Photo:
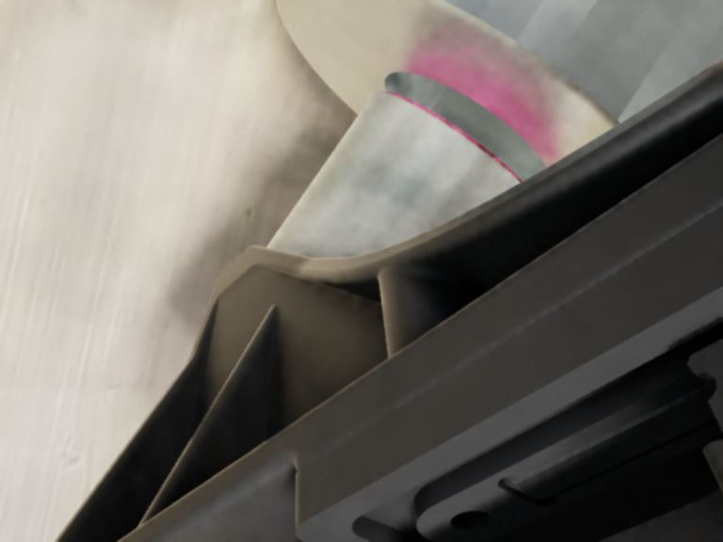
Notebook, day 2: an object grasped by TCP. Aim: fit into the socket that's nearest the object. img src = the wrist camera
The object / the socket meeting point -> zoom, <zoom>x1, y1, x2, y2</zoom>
<zoom>350, 0, 640, 290</zoom>
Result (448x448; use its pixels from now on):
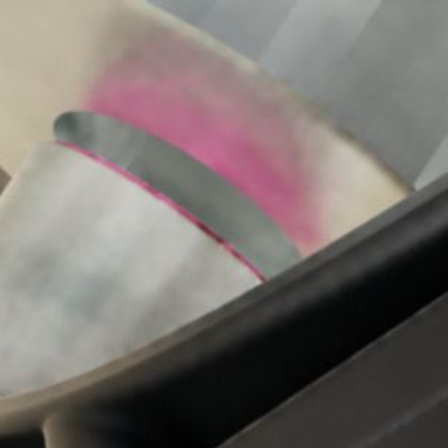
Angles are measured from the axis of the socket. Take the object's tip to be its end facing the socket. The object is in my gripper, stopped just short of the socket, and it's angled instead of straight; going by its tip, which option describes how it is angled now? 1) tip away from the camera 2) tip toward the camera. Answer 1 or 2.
2
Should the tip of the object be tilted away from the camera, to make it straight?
Yes
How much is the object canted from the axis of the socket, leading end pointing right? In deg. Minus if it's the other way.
1
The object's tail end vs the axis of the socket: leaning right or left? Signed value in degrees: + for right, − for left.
-1
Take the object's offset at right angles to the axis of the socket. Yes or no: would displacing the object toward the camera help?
No
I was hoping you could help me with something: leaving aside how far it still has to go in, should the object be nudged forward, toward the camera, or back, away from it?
back
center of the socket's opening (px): [176, 207]
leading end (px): [163, 227]
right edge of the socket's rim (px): [301, 290]
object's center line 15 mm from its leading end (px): [102, 313]
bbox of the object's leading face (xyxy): [40, 134, 289, 314]
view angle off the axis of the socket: 73°
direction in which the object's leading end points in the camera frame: [0.58, -0.81, -0.06]
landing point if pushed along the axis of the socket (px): [180, 200]
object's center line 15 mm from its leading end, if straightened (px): [105, 313]
